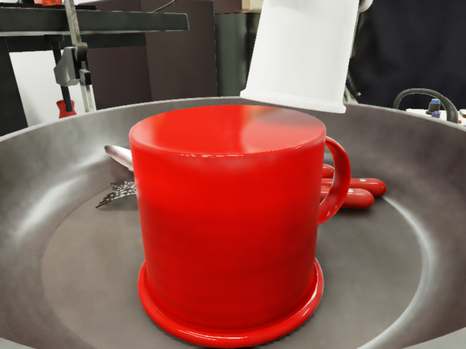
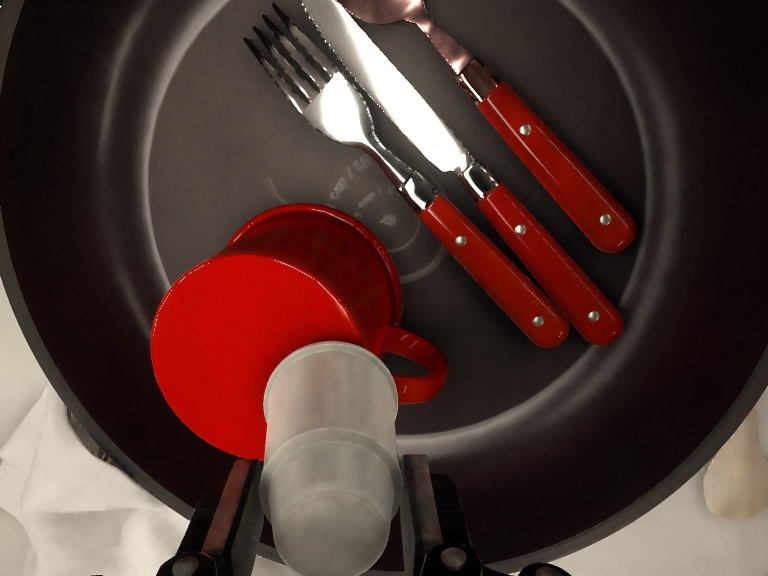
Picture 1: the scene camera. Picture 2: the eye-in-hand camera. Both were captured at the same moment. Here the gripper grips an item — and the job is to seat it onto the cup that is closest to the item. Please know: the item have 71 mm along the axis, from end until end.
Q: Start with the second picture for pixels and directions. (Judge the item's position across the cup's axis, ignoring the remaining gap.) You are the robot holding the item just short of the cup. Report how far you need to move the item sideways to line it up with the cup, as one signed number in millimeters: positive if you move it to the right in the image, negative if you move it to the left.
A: -28 mm
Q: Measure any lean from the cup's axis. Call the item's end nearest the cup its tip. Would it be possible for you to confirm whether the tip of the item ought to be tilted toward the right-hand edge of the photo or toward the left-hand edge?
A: It ought to be tilted toward the right-hand edge.
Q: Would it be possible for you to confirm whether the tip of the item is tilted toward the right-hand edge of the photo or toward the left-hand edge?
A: It is tilted toward the left-hand edge.
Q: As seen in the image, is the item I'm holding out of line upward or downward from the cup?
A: downward
